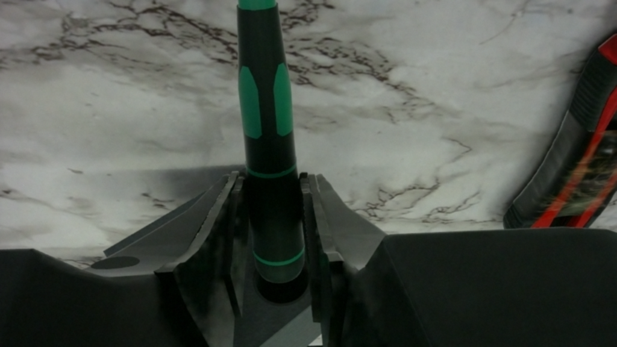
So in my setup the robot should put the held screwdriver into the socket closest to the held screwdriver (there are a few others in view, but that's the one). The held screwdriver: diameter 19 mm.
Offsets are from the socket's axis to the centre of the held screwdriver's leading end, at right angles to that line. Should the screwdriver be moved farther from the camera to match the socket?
No

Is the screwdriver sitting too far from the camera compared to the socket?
Yes

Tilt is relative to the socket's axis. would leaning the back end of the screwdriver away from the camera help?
no

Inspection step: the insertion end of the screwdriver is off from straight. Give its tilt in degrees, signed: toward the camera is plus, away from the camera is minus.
14°

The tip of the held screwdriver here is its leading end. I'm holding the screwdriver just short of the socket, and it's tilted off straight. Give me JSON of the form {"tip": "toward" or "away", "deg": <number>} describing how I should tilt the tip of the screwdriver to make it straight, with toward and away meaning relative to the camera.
{"tip": "away", "deg": 14}
